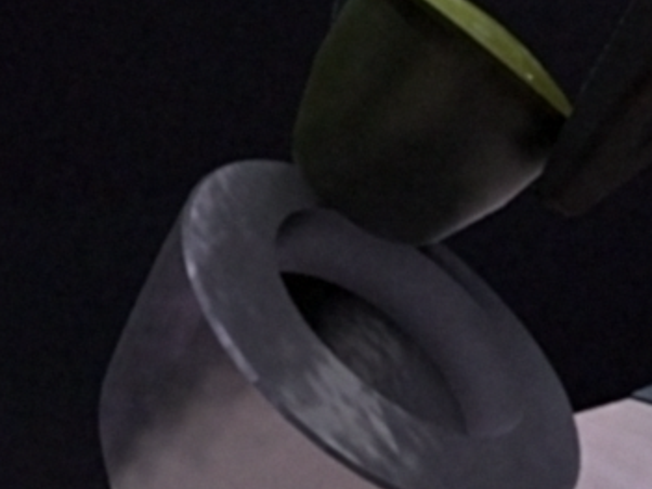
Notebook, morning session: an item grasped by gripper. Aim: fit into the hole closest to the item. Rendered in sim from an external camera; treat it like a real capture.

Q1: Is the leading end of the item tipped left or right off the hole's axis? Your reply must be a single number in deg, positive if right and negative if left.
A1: 0

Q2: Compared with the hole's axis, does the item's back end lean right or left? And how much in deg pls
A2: 0°

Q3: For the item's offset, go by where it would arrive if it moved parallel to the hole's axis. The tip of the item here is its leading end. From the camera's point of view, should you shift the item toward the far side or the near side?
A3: The near side

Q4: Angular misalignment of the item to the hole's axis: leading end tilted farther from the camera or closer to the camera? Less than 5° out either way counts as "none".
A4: none

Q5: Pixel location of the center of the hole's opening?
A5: [410, 310]

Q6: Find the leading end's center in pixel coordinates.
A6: [356, 197]

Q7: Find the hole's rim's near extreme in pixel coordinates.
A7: [373, 391]

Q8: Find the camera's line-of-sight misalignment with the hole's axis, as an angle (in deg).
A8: 65°

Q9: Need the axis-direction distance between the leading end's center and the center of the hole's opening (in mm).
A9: 0.3 mm

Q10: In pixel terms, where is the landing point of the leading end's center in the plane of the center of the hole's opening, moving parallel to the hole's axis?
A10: [355, 198]

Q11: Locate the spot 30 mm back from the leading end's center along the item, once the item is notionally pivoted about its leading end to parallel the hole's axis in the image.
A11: [460, 66]
